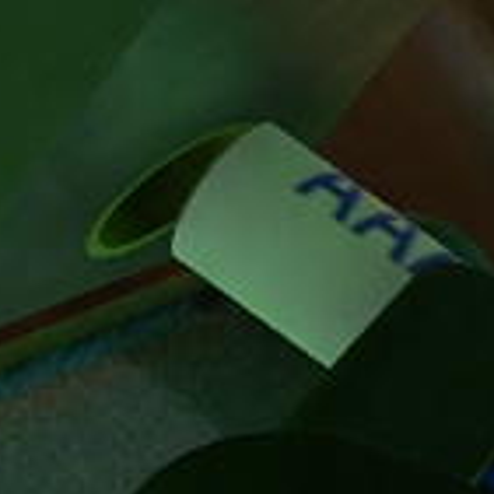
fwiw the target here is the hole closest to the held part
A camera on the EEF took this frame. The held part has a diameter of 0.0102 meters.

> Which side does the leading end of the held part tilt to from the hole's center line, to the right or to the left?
left
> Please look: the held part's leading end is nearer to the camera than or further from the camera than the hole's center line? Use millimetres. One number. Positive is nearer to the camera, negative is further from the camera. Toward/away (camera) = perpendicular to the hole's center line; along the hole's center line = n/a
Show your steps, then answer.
Leading end at [217, 185], hole at [174, 190]
Gap along the axis ≈ 2.0 mm
Pushed straight in, it lands at [198, 160]
Its miss has a component of 9.6 px nearer to the camera
Scale that way ≈ 4.53 px/mm
Offset = 9.6 / 4.53 = 2.1 mm
Answer: +2.1
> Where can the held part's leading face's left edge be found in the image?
[167, 250]
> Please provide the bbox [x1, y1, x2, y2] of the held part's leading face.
[165, 117, 268, 251]
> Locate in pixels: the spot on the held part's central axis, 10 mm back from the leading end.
[344, 276]
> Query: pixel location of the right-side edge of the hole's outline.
[247, 136]
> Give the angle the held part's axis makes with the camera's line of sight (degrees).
75
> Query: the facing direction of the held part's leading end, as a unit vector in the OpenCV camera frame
[-0.81, -0.58, 0.11]
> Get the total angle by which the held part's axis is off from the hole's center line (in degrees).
16
